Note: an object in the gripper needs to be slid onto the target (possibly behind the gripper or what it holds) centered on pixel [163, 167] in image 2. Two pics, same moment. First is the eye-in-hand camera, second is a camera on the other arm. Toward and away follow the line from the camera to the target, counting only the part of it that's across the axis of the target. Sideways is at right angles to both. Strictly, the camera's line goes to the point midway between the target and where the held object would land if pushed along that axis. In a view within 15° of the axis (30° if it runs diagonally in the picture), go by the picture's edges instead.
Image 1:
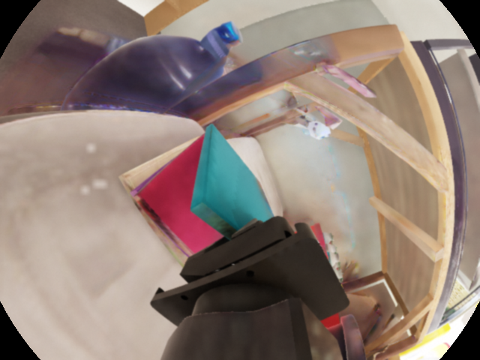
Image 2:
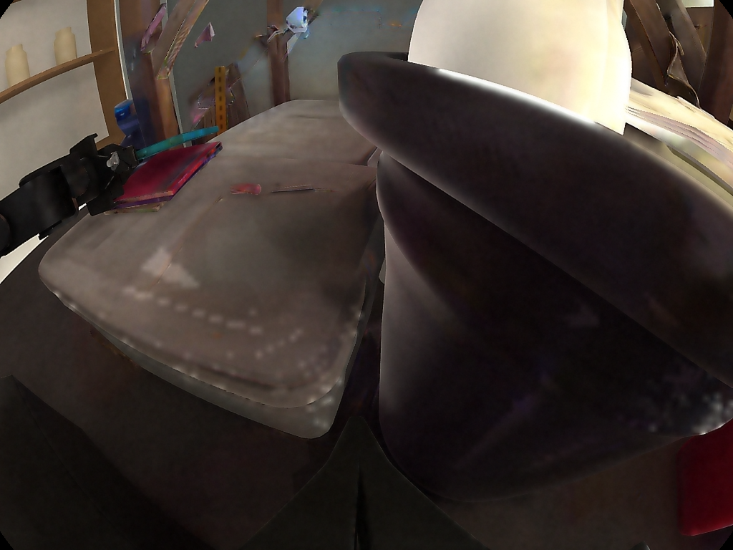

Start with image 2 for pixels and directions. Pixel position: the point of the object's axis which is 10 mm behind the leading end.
(160, 145)
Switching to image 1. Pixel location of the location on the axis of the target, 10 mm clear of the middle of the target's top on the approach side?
(222, 190)
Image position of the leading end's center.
(240, 192)
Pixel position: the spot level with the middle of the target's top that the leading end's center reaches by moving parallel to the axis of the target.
(218, 199)
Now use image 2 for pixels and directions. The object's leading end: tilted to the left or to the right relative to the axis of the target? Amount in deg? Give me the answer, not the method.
1 deg right
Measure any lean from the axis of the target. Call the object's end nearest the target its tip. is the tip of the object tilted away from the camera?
no
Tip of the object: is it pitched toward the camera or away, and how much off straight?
Toward, 15°
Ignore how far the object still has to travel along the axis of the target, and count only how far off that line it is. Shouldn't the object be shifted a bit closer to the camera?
No
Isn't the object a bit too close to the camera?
Yes
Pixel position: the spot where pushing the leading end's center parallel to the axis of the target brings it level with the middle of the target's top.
(166, 167)
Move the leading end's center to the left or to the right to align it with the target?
Left
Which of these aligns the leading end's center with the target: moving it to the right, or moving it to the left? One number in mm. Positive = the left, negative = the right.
3.9
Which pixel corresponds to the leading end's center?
(161, 151)
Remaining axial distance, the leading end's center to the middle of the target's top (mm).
33.0 mm
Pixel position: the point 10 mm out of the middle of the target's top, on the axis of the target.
(162, 162)
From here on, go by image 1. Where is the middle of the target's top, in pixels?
(216, 192)
